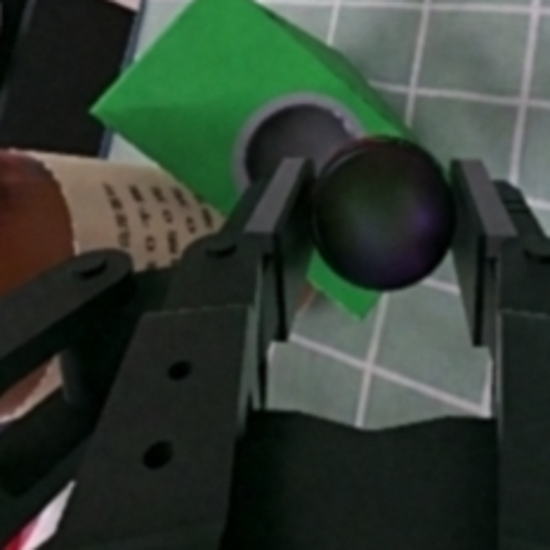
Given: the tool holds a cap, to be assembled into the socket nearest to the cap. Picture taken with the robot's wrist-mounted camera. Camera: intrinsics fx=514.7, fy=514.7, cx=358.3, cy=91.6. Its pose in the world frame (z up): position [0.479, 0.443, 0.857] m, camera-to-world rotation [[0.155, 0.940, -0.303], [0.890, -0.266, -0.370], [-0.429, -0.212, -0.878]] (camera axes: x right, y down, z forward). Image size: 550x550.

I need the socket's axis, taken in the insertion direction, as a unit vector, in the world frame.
[-0.40, -0.54, -0.74]
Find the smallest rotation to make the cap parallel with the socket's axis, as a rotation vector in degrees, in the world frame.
[-13, 13, -2]
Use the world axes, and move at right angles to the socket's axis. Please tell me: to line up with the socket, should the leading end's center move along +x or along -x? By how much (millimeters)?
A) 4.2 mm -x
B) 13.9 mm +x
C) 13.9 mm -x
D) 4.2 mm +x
A
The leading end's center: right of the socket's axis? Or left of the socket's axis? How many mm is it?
Right, 14.4 mm
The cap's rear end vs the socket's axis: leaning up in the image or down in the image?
Up
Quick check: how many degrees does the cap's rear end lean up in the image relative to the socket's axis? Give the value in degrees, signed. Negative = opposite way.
+11
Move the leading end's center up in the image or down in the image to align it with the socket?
Up
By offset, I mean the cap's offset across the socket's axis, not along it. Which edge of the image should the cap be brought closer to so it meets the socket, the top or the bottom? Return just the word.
top
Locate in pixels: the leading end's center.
(381, 205)
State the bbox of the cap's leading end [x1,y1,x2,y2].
[312, 135, 451, 277]
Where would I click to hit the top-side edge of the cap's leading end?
(381, 135)
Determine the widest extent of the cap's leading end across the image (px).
142 px
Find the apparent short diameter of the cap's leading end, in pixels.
138 px
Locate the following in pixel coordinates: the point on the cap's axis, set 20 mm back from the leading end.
(382, 215)
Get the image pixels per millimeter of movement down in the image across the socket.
3.2
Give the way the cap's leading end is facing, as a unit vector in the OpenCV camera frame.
[0.04, 0.11, 0.99]
